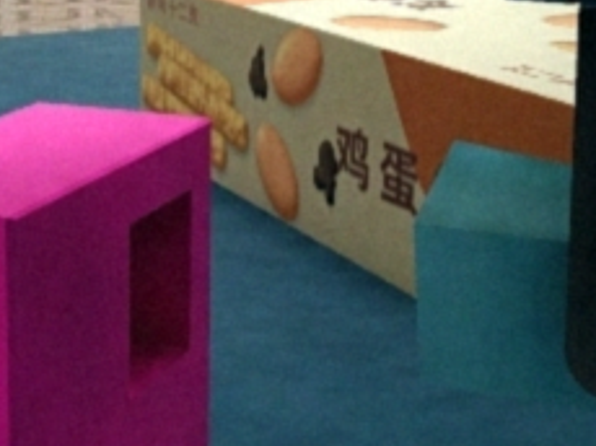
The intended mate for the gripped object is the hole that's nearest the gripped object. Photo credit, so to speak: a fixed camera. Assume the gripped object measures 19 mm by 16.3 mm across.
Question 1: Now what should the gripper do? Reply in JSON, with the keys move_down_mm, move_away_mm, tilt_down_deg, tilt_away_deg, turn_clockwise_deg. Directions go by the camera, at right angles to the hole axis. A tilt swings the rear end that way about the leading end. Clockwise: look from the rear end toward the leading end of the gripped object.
{"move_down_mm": 7.1, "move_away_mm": 6.5, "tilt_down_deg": -1, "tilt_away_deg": 0, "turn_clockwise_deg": 18}
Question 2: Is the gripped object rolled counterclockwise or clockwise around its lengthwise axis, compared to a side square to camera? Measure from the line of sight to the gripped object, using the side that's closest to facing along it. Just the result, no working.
Counterclockwise
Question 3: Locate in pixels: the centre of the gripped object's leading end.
(437, 259)
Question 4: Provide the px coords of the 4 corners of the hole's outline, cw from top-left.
(129, 224), (191, 188), (190, 349), (129, 399)
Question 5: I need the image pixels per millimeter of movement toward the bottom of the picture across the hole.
8.9
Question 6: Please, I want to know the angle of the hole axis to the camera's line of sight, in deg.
67.5°
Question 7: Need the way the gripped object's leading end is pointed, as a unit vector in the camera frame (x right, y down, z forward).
[-0.91, -0.09, 0.40]
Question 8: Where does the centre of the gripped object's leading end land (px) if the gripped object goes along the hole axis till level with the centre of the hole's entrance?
(147, 224)
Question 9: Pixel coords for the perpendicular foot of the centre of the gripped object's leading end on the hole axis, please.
(443, 330)
